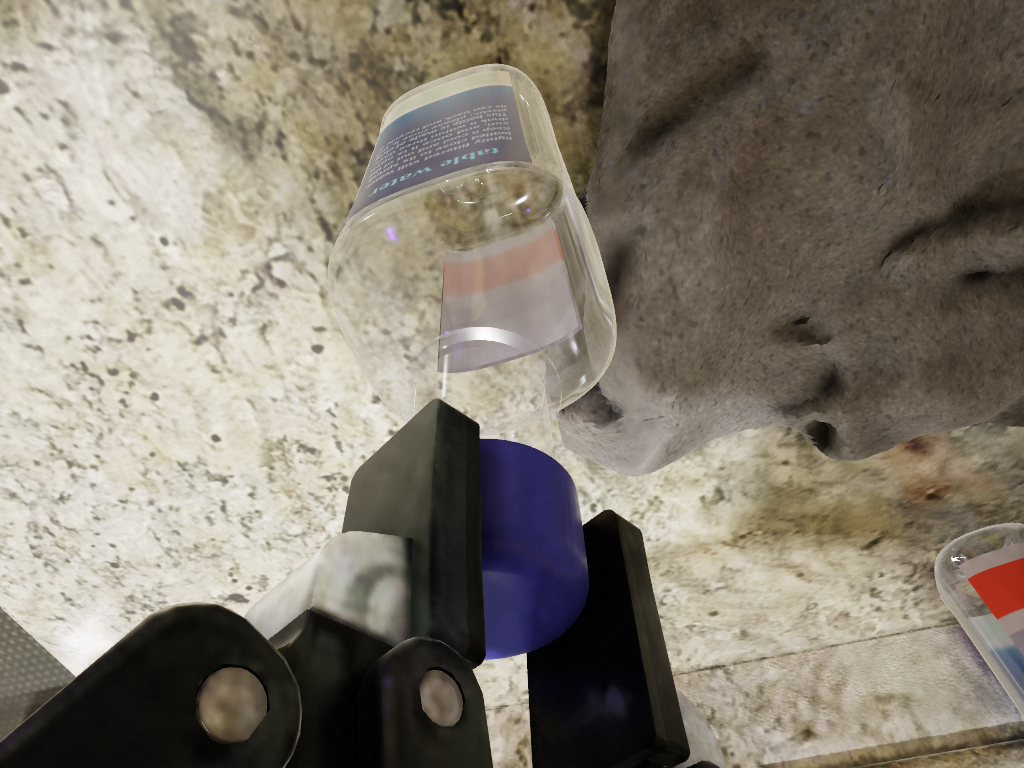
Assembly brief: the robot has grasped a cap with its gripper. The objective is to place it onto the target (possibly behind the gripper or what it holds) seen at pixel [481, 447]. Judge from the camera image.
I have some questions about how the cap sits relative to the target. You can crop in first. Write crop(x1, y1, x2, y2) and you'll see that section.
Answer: crop(360, 310, 700, 650)
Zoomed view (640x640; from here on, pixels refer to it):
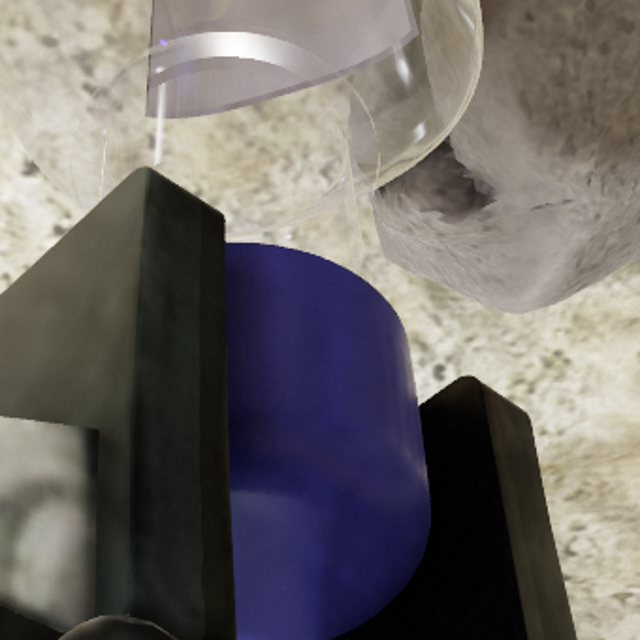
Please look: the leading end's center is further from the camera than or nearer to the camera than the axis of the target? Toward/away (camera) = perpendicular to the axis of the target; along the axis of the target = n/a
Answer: Further
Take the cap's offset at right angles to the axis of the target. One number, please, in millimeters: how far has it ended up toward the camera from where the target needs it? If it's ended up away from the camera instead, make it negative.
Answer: -1.9 mm
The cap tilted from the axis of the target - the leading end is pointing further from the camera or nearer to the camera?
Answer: Nearer
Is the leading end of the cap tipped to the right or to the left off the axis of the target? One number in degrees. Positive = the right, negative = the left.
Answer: 0
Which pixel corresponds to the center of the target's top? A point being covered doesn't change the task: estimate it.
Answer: (227, 258)
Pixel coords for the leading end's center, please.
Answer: (230, 369)
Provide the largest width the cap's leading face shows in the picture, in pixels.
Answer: 361 px
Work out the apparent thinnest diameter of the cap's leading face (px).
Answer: 240 px
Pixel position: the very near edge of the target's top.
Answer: (225, 146)
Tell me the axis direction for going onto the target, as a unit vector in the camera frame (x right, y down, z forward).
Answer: [-0.05, -0.57, 0.82]
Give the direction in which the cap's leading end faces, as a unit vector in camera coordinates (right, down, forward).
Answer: [-0.05, -0.63, 0.77]
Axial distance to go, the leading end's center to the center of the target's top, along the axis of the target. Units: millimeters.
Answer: 12.6 mm
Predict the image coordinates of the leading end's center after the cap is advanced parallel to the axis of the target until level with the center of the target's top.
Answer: (228, 274)
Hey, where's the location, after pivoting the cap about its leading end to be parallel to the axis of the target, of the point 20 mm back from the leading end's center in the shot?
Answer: (233, 562)
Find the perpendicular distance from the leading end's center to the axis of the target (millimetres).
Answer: 1.9 mm
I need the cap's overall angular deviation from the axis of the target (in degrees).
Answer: 5°
